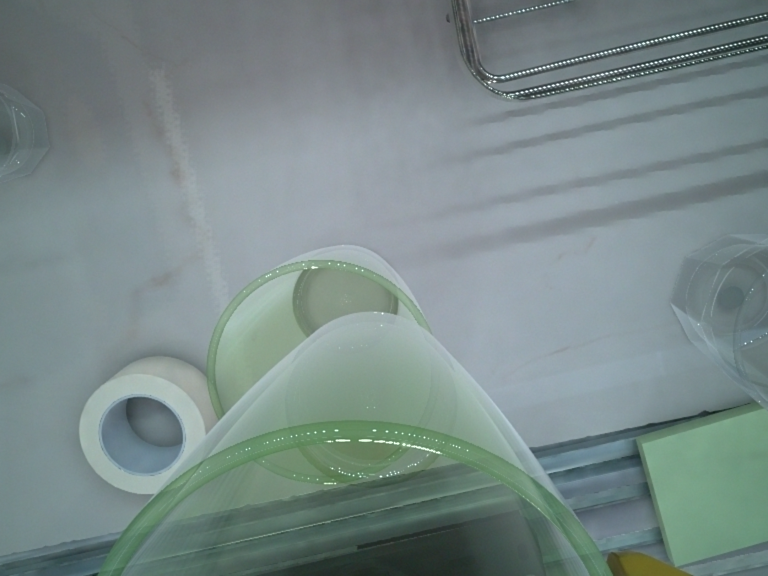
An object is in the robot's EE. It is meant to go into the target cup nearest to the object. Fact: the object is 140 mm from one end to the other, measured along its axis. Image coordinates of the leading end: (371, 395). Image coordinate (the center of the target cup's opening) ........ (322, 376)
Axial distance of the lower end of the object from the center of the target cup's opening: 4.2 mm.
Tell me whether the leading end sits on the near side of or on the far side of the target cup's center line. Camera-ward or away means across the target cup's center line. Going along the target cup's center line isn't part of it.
far side
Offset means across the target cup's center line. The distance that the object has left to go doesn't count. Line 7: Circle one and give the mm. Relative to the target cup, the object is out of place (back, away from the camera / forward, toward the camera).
Back, away from the camera, 2.1 mm
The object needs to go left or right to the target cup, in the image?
Left
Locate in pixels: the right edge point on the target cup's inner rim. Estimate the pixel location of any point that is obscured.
(430, 396)
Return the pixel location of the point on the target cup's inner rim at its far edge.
(304, 477)
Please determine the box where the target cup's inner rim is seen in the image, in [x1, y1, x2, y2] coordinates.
[214, 268, 432, 478]
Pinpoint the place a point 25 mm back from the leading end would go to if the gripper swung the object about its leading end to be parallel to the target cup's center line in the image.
(369, 422)
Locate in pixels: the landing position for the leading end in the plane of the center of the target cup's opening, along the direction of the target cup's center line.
(372, 391)
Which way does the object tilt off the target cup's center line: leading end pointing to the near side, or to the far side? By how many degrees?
1° to the far side
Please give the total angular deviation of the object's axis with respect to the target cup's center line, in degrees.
1
